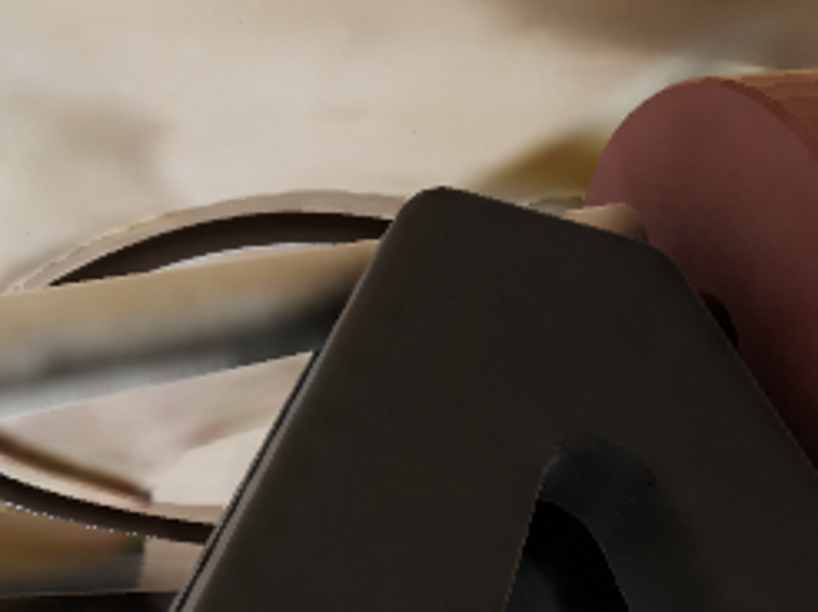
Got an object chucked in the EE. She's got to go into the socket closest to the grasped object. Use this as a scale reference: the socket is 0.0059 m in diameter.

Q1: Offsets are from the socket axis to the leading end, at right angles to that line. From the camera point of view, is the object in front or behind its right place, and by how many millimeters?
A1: Behind, 3 mm
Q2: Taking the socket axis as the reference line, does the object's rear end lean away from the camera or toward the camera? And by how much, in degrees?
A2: 0 degrees
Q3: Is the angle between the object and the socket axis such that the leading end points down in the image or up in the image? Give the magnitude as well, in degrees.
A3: 2 degrees up
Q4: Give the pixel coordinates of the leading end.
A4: [626, 241]
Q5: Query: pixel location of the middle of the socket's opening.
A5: [705, 346]
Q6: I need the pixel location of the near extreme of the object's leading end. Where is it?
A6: [647, 237]
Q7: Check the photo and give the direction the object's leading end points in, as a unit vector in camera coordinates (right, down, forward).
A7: [0.89, -0.17, 0.43]
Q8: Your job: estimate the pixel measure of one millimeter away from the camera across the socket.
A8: 10.8
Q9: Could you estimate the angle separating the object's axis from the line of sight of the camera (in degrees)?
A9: 59
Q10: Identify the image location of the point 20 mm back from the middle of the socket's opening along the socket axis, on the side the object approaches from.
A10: [349, 409]
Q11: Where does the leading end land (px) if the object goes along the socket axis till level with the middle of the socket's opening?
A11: [658, 237]
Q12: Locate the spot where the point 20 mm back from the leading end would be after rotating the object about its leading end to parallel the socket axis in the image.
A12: [270, 289]
